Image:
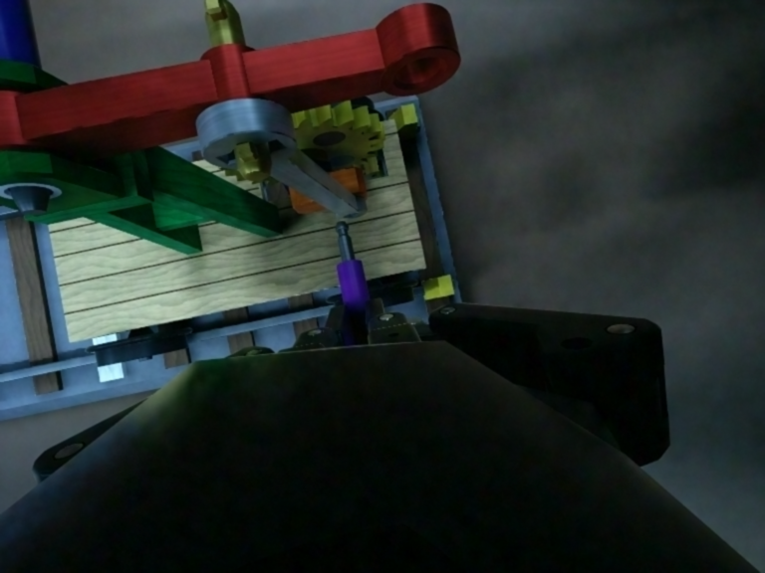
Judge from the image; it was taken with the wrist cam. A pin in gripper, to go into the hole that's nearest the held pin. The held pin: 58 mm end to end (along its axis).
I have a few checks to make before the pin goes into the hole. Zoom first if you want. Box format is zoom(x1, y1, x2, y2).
zoom(290, 190, 390, 290)
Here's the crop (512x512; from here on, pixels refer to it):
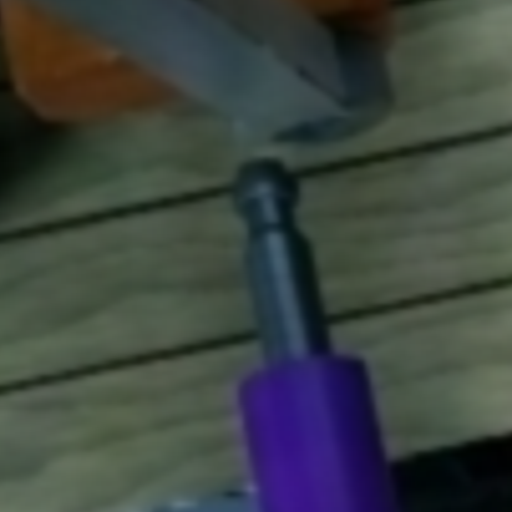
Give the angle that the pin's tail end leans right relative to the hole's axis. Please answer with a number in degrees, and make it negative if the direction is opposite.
-0.1
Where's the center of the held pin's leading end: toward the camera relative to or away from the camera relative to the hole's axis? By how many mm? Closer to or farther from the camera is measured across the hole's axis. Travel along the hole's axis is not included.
Hard to tell from this view: somewhere between 9.0 mm toward and 1.0 mm away. I'd look again from closer, or from another side.
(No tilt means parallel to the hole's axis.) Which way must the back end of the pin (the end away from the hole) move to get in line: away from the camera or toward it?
Away from the camera
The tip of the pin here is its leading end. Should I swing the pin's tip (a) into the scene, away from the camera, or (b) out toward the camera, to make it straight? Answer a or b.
b
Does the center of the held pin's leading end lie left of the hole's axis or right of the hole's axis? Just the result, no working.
Left
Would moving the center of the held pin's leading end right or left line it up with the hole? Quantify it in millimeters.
Right, 5.6 mm
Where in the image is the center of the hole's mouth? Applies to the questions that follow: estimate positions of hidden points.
[316, 129]
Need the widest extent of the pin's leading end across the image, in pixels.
60 px
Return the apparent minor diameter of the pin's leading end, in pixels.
24 px
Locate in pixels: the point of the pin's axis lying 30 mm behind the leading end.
[325, 492]
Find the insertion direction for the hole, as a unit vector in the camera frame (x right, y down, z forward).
[-0.21, -0.98, 0.02]
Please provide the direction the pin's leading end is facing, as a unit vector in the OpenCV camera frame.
[-0.21, -0.95, 0.24]
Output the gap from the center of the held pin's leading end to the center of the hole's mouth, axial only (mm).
3.3 mm
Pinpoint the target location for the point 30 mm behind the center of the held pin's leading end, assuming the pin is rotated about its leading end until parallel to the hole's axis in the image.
[330, 502]
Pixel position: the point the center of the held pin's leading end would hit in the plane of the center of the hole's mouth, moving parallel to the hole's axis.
[252, 130]
